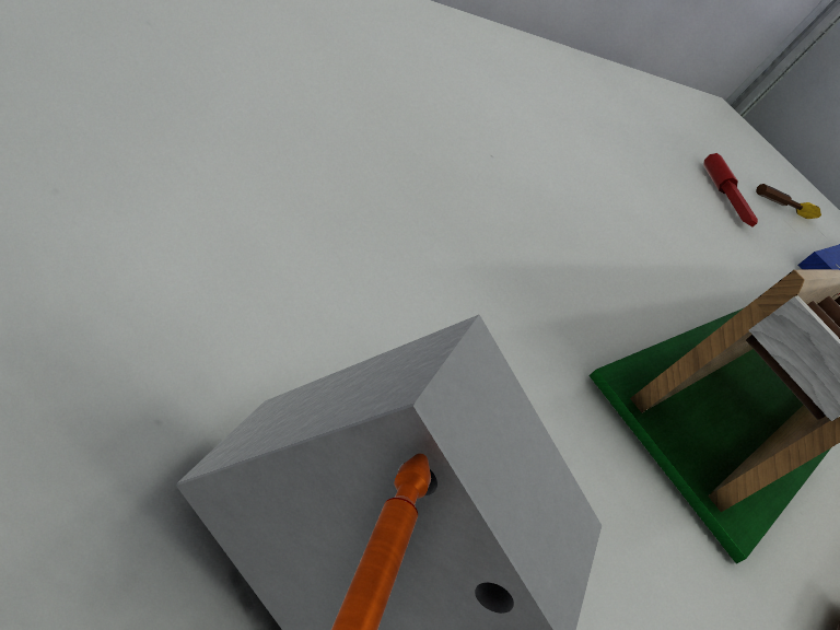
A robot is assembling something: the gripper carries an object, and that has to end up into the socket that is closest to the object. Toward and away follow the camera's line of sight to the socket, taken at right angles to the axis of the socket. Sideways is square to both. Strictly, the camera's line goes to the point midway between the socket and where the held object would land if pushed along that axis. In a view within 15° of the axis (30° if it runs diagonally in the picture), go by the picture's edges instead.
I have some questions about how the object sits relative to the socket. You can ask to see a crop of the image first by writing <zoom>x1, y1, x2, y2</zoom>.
<zoom>250, 340, 510, 600</zoom>
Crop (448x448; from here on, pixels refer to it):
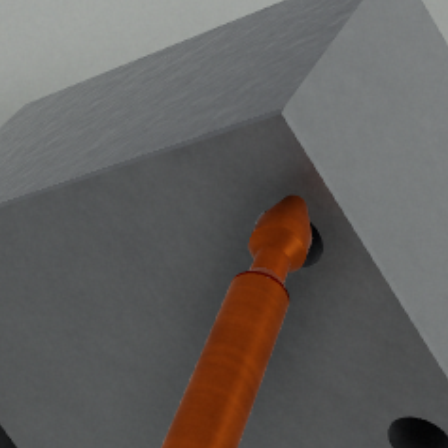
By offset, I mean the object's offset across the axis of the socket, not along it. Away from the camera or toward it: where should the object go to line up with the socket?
Away from it
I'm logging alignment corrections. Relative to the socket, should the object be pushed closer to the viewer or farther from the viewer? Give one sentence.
It should be pushed farther from the viewer.
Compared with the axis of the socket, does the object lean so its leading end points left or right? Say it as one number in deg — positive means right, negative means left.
-8
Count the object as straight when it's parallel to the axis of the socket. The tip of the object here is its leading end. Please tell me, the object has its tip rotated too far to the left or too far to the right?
Too far to the left.
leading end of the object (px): (295, 202)
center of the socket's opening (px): (288, 238)
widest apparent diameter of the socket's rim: 74 px
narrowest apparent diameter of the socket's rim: 51 px
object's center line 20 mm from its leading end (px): (228, 375)
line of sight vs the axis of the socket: 47 degrees
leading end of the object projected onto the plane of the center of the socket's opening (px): (302, 191)
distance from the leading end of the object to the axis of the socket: 6.1 mm
